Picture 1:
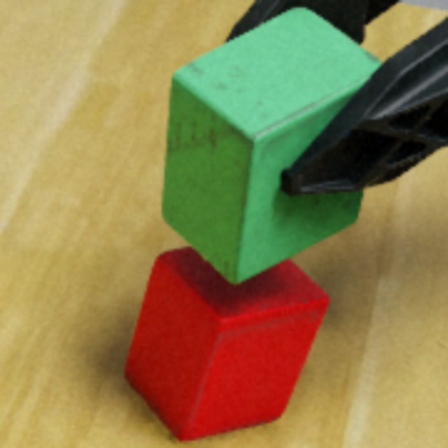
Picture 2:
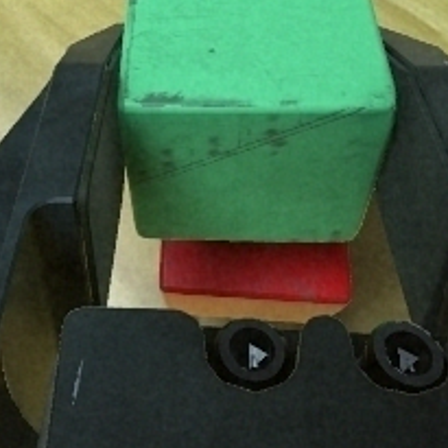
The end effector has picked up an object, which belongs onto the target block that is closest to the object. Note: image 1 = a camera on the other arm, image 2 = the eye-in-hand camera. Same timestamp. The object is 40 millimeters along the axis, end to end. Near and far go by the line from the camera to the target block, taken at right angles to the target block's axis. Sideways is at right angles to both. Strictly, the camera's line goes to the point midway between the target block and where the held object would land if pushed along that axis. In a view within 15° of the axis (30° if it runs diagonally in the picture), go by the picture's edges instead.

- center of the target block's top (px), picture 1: (243, 273)
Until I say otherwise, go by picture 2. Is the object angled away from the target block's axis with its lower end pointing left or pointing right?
right
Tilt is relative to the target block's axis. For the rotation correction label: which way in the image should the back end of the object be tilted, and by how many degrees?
Right, 4°
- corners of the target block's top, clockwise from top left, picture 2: (166, 112), (340, 118), (355, 304), (157, 291)
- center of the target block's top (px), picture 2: (253, 200)
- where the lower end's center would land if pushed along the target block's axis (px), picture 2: (235, 176)
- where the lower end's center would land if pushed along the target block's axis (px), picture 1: (235, 282)
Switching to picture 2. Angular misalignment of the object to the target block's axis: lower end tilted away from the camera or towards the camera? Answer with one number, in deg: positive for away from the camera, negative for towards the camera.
-15
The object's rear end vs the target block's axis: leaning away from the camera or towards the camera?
away
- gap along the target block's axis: 17.0 mm
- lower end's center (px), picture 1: (256, 221)
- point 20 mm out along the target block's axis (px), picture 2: (260, 173)
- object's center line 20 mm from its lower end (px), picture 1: (266, 149)
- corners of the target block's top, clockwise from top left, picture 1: (154, 250), (263, 229), (335, 296), (222, 319)
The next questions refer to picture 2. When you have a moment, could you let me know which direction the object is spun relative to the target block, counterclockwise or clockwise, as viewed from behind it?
Counterclockwise
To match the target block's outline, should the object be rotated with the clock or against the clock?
with
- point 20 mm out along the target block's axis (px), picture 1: (268, 201)
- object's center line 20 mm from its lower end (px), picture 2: (243, 88)
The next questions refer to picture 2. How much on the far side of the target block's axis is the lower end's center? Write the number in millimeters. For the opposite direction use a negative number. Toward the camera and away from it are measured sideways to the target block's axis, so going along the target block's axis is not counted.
4.5
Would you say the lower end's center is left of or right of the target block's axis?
left
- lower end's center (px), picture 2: (239, 151)
